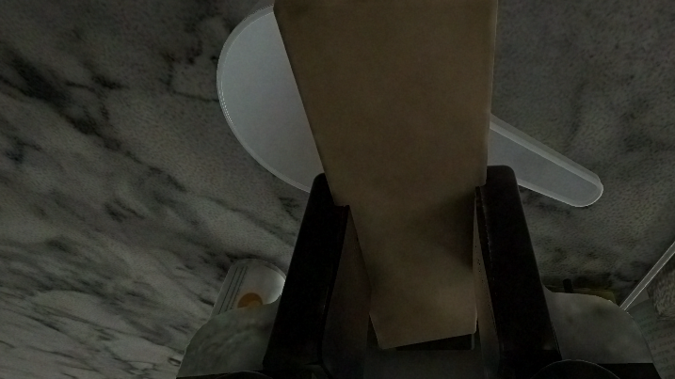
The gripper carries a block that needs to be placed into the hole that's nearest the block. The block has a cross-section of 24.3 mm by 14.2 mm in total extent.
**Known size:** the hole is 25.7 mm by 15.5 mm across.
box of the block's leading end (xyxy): [376, 289, 476, 351]
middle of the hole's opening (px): (426, 324)
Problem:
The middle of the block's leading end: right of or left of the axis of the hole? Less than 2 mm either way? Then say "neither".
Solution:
neither
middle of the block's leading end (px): (424, 318)
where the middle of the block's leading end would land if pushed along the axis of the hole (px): (426, 329)
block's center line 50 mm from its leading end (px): (404, 156)
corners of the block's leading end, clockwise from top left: (376, 304), (464, 289), (476, 334), (380, 351)
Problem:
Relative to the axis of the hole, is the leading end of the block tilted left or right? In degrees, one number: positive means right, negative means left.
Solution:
-1
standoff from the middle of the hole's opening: 0.006 m
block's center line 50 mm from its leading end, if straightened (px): (400, 160)
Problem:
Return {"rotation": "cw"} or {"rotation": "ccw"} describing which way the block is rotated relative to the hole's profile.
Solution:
{"rotation": "ccw"}
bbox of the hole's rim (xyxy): [376, 300, 474, 350]
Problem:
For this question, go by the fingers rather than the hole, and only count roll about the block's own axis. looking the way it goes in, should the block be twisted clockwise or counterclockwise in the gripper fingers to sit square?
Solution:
clockwise
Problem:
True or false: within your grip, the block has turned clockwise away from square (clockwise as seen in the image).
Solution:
False
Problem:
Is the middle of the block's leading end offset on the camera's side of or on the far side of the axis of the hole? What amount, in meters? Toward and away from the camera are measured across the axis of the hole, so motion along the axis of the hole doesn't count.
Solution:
camera's side, 0.002 m
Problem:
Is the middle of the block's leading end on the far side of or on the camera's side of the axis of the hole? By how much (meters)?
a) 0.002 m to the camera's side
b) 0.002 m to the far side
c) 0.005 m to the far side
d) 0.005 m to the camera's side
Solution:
a
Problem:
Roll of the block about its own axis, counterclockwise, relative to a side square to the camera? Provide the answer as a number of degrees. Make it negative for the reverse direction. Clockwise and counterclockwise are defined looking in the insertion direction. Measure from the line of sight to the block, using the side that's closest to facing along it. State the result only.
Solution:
3
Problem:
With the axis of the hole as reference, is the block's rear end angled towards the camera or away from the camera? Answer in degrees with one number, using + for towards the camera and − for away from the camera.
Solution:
-1
